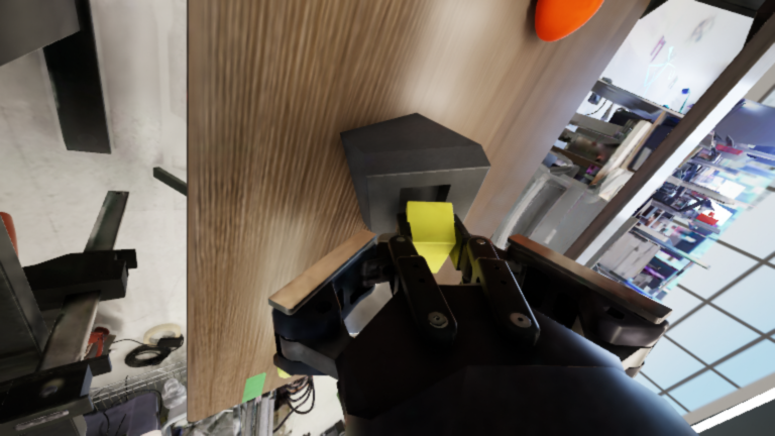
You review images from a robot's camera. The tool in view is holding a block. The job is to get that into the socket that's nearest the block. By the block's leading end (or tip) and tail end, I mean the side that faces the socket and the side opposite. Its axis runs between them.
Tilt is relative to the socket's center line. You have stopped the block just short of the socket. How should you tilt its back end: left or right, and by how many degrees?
Right, 8°
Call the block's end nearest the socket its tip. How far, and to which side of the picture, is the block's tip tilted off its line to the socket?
8° to the right
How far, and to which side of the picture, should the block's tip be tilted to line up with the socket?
8° to the left
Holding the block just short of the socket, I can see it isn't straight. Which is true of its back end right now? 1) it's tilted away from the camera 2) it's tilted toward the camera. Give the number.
1
